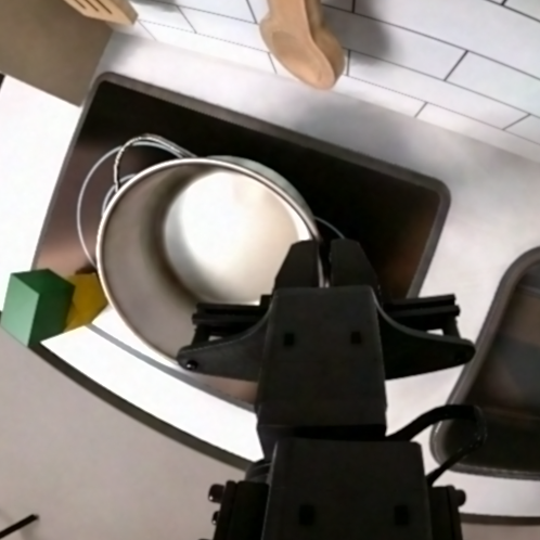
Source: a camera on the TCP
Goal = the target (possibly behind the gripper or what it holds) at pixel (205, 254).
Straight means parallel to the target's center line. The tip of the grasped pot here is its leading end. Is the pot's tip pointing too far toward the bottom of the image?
No
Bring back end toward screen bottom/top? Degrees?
Toward screen top, 16°
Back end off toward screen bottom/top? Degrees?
Toward screen bottom, 16°
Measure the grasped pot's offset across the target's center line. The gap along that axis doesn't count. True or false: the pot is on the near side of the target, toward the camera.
True
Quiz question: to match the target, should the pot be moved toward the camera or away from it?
Away from it
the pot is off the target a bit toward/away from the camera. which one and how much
toward, 23.0 mm
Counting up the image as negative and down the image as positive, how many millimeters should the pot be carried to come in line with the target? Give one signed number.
+3.1 mm
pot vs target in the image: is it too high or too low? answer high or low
high
